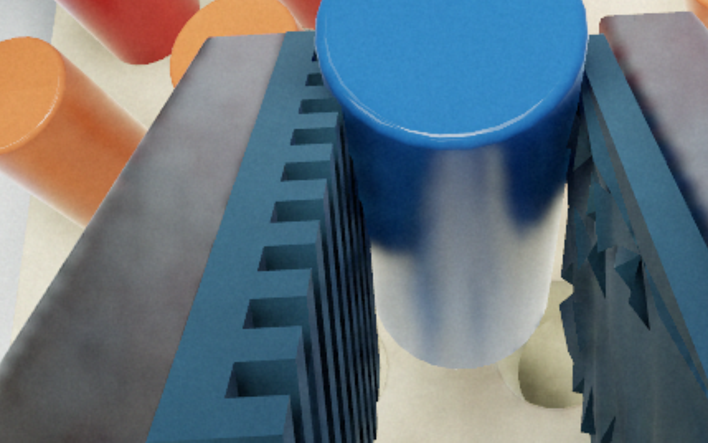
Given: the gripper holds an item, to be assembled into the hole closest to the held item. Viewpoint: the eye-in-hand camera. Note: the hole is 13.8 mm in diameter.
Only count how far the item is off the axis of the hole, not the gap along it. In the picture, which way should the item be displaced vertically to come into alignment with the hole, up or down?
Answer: Up
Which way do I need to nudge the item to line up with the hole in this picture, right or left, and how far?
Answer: Right, 1.5 mm
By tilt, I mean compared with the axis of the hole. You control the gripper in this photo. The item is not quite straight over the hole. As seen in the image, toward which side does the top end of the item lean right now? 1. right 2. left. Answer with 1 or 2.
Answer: 1
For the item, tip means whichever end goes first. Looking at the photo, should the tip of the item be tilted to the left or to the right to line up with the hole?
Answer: To the right.
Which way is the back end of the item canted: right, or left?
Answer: It's canted right.
